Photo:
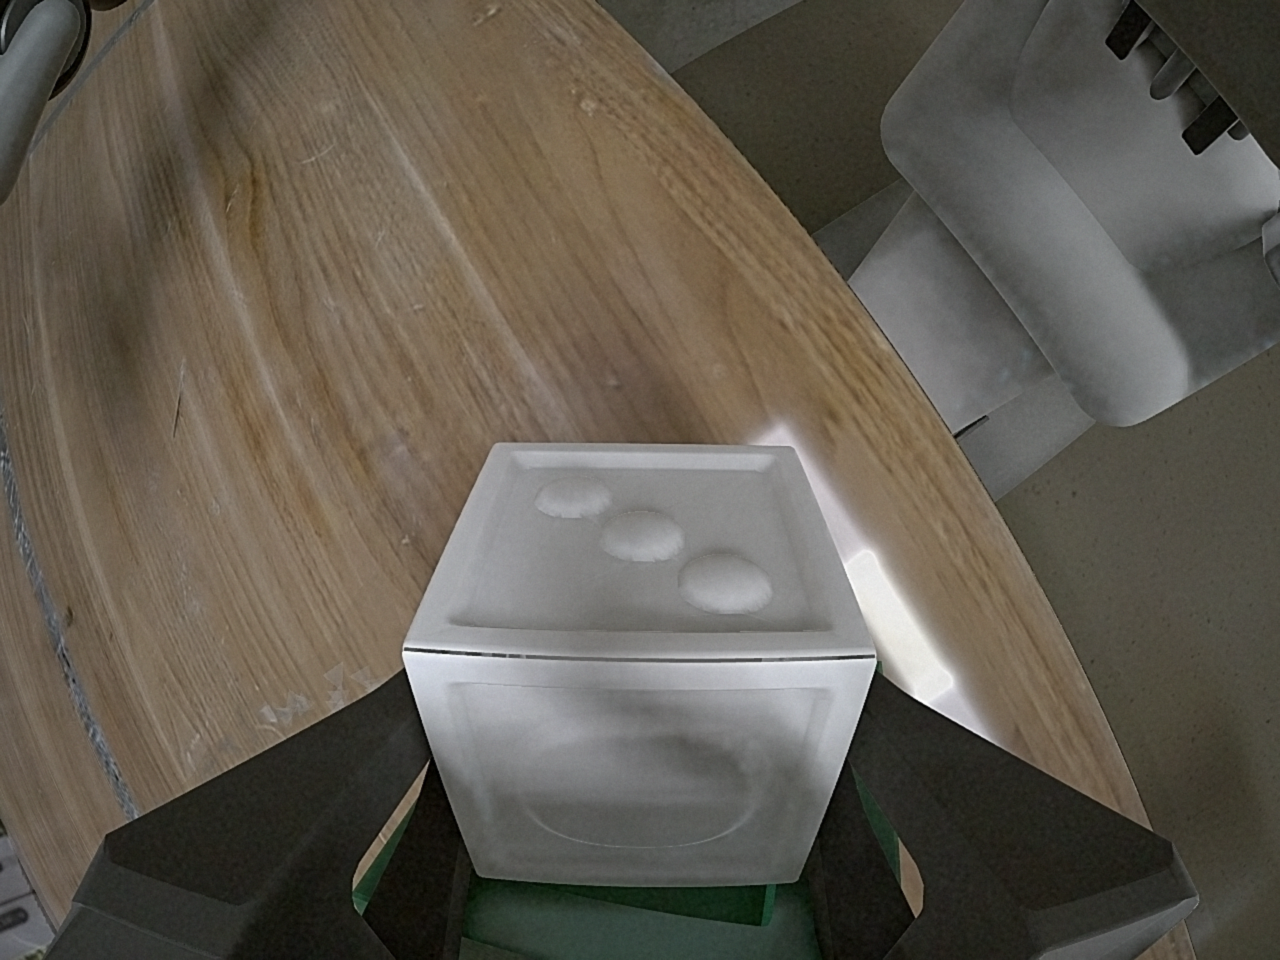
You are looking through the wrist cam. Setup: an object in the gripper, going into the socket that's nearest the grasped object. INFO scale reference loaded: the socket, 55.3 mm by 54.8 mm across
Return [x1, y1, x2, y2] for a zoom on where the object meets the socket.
[210, 290, 880, 960]
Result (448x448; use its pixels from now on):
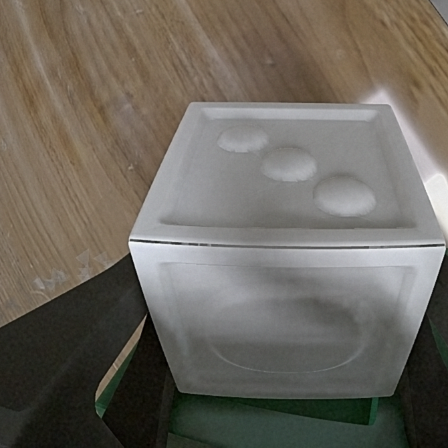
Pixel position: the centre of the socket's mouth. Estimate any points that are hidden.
(289, 333)
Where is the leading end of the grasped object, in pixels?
(287, 316)
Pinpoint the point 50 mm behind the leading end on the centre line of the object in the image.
(288, 170)
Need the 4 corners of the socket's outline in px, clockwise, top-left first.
(231, 263), (389, 284), (374, 426), (162, 382)
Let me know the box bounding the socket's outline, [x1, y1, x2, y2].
[162, 263, 389, 426]
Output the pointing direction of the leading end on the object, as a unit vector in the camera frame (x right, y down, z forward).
[-0.01, 0.88, 0.48]
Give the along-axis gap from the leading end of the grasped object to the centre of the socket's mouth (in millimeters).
6.9 mm
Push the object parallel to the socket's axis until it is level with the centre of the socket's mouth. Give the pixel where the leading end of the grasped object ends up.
(287, 333)
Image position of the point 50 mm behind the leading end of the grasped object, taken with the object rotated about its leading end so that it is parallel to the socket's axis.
(286, 154)
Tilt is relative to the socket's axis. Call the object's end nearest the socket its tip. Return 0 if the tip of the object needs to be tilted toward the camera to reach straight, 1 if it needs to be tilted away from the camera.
0
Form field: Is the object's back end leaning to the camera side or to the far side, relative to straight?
The back end leans 8° to the camera side.
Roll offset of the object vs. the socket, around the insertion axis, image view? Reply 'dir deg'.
ccw 13
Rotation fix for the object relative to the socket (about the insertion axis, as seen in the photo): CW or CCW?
CW
